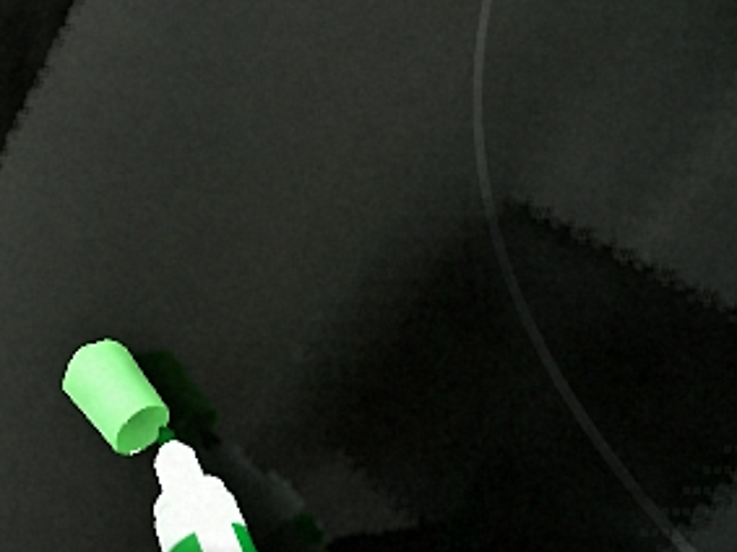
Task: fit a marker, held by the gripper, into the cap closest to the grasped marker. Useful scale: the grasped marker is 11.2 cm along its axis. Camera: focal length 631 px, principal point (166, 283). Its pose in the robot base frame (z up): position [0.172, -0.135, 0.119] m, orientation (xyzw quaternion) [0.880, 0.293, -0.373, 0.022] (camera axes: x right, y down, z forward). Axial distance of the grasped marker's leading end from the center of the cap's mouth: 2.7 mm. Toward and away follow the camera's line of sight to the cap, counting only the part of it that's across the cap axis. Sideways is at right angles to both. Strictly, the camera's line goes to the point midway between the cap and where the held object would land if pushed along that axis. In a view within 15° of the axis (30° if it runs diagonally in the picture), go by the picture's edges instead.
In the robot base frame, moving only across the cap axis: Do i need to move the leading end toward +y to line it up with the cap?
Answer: no
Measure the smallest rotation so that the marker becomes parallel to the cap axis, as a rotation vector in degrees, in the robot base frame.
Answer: [0, 11, 11]
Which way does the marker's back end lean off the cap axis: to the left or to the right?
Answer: left
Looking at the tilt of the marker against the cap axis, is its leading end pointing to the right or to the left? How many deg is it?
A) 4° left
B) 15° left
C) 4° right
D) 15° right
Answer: D
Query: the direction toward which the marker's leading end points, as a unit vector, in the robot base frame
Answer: [-0.96, 0.18, -0.20]
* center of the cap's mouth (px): (142, 429)
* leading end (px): (162, 427)
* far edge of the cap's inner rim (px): (152, 441)
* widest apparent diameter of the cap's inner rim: 61 px
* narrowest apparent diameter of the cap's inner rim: 32 px
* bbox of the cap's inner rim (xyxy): [116, 406, 167, 452]
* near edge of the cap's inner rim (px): (131, 416)
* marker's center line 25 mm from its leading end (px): (198, 523)
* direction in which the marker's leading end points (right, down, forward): [-0.30, -0.63, 0.72]
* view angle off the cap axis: 58°
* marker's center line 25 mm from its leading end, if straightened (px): (227, 508)
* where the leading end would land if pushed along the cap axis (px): (156, 419)
